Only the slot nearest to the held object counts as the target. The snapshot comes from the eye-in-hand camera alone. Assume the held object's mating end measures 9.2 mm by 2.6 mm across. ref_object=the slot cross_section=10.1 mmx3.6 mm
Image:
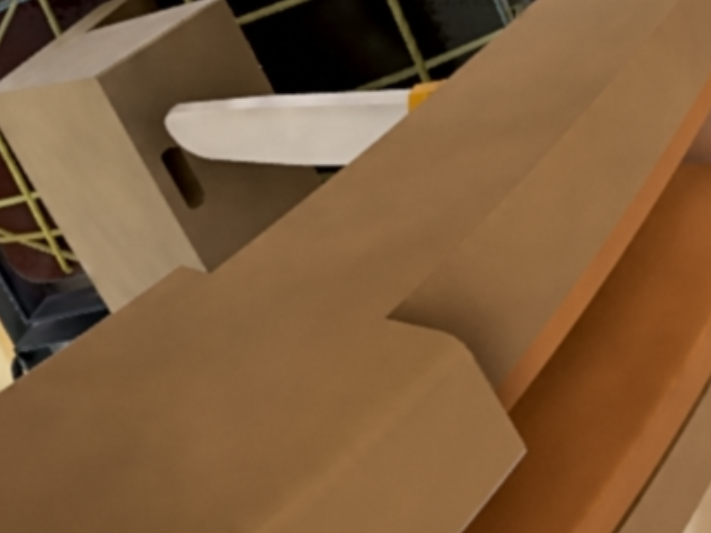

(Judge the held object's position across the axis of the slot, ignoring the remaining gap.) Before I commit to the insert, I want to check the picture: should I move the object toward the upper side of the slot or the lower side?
Move it toward the lower side in the picture.
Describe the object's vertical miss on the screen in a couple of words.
Too far up
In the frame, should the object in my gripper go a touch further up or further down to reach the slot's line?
down
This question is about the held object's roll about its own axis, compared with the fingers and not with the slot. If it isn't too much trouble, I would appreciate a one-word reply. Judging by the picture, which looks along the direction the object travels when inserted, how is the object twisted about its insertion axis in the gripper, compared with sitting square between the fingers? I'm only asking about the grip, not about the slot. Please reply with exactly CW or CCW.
CCW
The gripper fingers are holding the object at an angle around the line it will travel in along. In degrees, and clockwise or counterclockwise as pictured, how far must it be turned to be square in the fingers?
5 degrees, clockwise
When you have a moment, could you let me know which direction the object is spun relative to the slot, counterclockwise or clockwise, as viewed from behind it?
Counterclockwise
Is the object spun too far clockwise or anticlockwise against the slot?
anticlockwise
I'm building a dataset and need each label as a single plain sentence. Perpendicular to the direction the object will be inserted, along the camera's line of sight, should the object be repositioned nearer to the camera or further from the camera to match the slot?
It should be repositioned further from the camera.
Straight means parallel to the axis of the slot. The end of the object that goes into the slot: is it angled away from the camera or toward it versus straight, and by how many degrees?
Away from the camera, 3°
